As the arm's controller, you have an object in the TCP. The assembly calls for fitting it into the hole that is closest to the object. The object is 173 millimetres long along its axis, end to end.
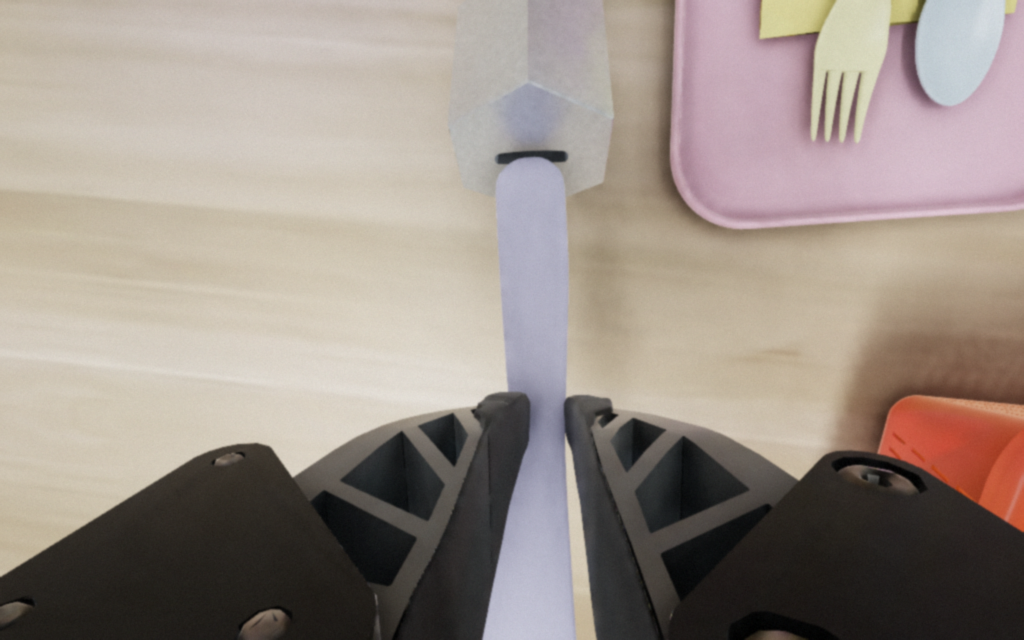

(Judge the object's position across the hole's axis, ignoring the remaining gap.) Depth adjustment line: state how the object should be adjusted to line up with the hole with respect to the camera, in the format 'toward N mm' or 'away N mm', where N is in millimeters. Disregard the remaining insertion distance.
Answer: away 2 mm
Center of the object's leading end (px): (530, 158)
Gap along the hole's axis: 3 mm
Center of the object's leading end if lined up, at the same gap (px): (531, 164)
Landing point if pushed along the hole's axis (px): (530, 151)
